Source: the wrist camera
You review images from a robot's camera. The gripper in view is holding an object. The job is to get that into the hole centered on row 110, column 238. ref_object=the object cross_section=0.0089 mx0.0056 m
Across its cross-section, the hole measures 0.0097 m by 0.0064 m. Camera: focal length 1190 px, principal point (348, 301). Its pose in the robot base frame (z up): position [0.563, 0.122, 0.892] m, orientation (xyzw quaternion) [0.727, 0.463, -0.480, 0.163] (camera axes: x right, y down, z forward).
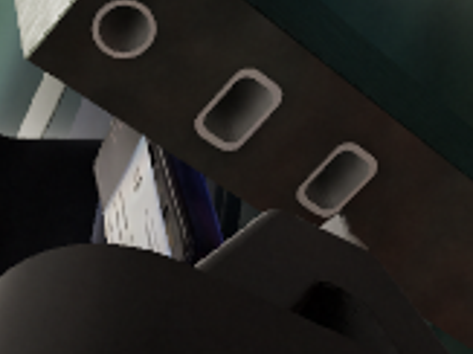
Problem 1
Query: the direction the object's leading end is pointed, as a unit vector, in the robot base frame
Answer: [-0.97, -0.25, -0.03]

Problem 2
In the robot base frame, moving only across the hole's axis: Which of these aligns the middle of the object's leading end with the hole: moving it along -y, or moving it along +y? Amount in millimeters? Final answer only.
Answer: +y, 1.9 mm

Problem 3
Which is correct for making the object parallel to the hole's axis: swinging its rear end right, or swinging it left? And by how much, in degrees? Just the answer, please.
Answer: right, 5°

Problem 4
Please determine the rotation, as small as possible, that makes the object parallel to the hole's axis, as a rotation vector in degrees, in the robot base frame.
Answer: [-1, 2, 5]

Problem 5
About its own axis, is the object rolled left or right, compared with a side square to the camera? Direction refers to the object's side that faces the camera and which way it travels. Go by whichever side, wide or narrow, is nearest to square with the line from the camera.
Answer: left

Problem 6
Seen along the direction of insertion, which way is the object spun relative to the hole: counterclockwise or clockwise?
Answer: It's spun clockwise.

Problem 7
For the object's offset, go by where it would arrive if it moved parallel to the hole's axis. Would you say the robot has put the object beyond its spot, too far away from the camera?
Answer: Yes
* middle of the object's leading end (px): (322, 229)
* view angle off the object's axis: 41°
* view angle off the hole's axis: 32°
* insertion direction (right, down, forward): [-0.28, -0.61, 0.74]
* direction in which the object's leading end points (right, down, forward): [-0.21, -0.67, 0.71]
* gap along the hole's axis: 22.5 mm
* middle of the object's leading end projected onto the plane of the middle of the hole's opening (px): (280, 137)
